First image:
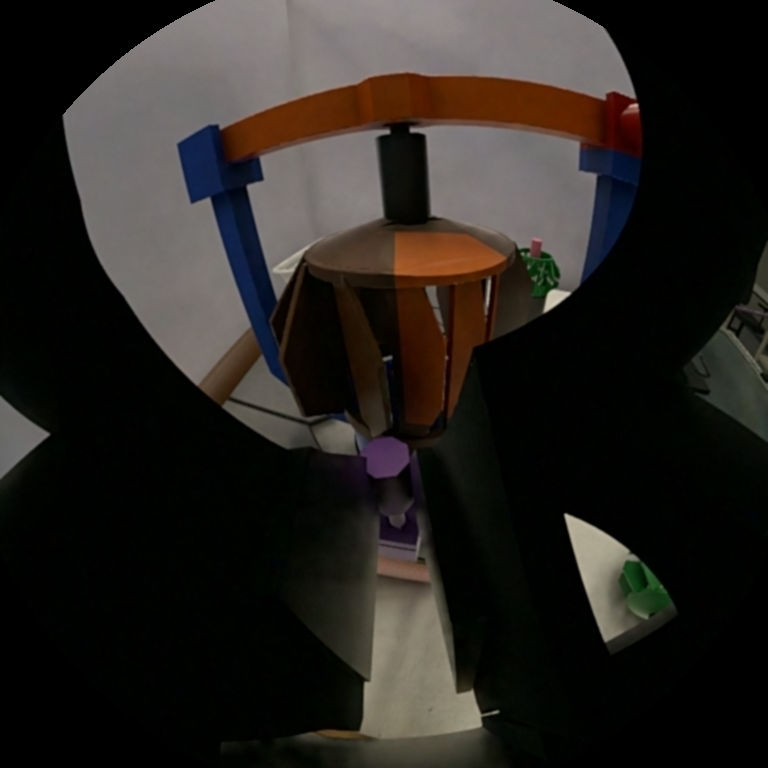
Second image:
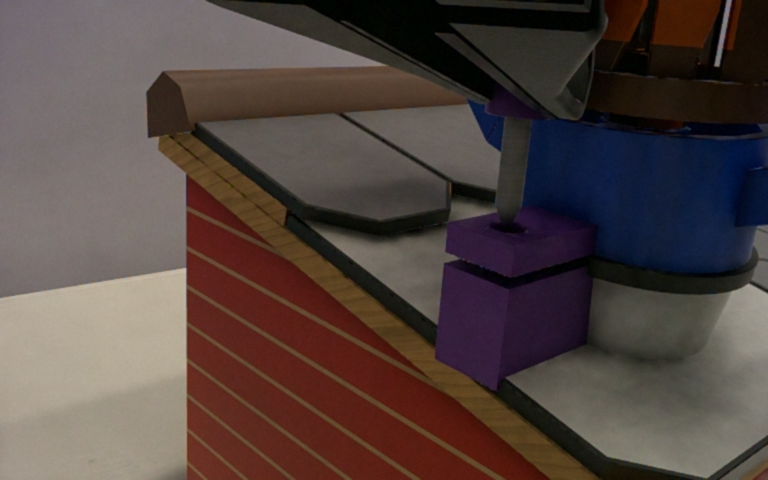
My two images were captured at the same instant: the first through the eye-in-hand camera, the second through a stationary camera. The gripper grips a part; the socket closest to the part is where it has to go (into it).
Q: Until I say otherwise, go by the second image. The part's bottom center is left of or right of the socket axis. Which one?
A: Left

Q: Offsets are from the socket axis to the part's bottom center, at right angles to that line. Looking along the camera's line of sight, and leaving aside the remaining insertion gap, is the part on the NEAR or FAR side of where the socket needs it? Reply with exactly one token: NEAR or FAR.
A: NEAR

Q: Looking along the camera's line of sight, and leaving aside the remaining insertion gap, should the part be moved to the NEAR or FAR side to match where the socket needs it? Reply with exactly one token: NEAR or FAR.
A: FAR

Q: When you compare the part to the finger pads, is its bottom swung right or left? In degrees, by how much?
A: 0°

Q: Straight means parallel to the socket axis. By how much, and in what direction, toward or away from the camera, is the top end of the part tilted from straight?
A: 4° away from the camera

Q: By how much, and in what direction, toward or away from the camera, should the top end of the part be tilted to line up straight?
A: 4° toward the camera
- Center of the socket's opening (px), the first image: (397, 520)
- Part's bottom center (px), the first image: (398, 523)
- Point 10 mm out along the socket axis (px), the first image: (396, 511)
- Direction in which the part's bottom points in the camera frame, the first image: [0.12, 0.77, 0.63]
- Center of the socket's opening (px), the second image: (508, 226)
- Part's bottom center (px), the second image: (506, 222)
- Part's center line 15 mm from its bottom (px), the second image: (514, 156)
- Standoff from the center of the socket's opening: 0.17 cm
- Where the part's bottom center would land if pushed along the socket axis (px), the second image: (505, 229)
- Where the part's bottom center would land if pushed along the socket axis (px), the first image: (398, 525)

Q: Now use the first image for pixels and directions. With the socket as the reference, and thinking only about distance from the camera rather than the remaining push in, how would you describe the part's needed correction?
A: Further from the camera
